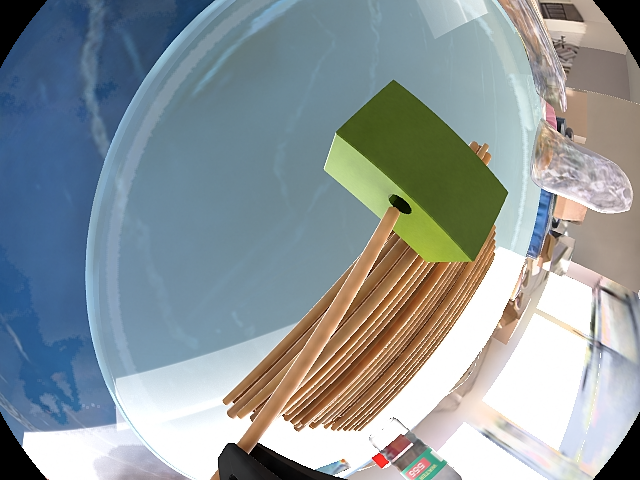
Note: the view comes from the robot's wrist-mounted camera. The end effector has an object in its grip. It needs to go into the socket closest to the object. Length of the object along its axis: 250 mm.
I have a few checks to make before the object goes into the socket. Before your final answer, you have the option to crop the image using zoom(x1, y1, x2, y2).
zoom(330, 190, 430, 290)
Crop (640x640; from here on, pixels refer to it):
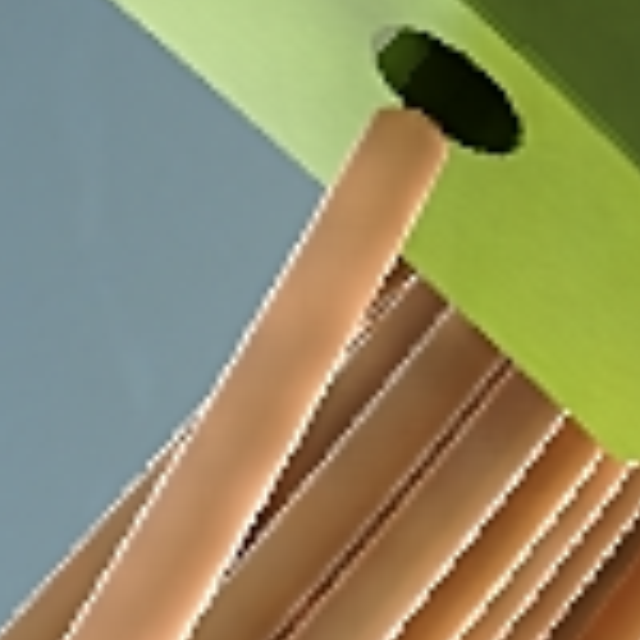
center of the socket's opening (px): (446, 92)
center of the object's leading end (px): (416, 122)
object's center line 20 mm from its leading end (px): (259, 408)
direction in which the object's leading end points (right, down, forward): [0.52, -0.85, 0.13]
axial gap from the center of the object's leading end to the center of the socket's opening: 2.7 mm
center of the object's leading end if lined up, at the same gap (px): (421, 124)
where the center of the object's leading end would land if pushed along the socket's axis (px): (440, 90)

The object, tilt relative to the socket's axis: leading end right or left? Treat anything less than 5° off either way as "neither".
left

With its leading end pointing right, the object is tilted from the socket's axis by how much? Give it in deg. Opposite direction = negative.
-9
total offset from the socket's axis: 0.4 mm
